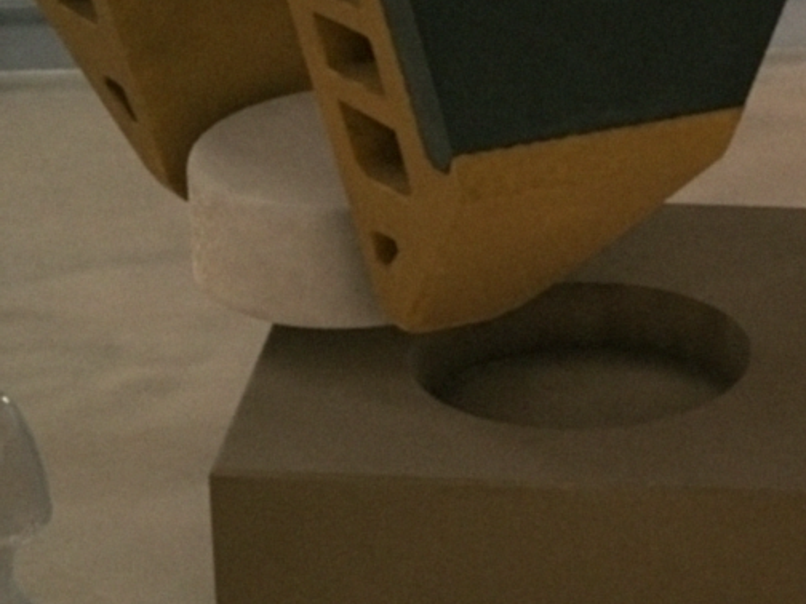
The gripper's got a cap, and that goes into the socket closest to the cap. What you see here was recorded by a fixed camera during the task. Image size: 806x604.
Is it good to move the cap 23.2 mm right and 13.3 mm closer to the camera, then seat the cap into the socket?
Yes. It's already straight, so go ahead.
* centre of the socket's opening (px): (579, 353)
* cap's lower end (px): (360, 260)
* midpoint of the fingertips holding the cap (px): (323, 258)
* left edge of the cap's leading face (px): (194, 270)
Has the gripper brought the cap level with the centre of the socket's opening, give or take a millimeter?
no
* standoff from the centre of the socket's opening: 5.8 mm
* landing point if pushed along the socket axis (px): (362, 308)
